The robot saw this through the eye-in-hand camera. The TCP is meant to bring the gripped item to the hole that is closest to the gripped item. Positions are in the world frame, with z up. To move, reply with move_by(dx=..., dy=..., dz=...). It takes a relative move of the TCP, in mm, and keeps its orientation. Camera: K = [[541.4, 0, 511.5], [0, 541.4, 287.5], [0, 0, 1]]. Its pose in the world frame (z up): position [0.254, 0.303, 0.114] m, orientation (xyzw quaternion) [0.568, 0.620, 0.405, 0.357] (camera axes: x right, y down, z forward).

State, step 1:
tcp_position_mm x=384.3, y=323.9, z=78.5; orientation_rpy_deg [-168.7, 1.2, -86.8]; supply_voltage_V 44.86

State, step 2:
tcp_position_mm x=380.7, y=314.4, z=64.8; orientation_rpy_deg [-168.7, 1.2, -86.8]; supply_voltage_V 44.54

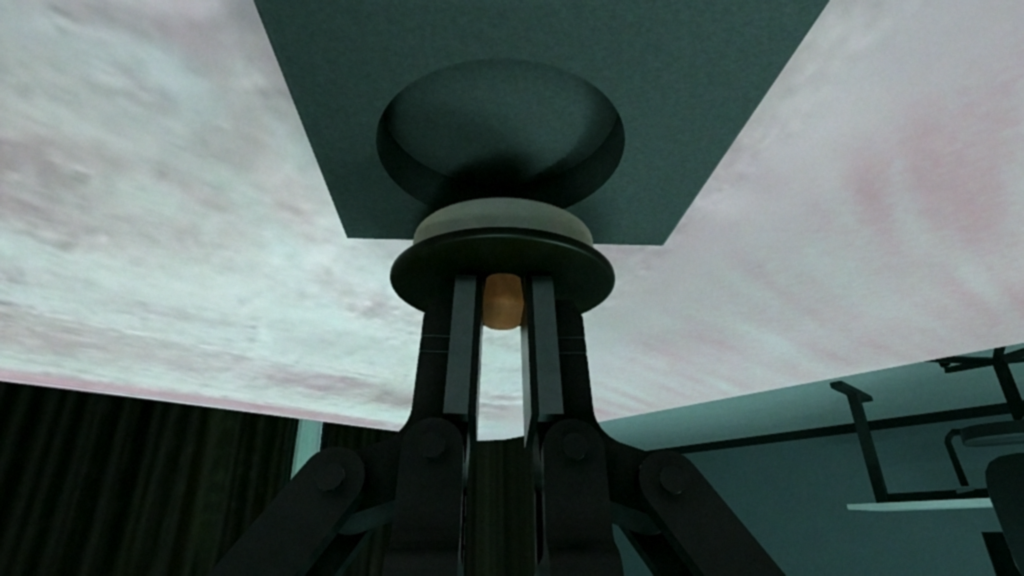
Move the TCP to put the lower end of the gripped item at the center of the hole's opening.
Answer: move_by(dx=-21.9, dy=-2.3, dz=-13.2)

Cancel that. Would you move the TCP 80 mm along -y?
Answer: move_by(dx=0.0, dy=-80.0, dz=0.0)

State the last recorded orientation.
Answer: [-168.7, 1.2, -86.8]
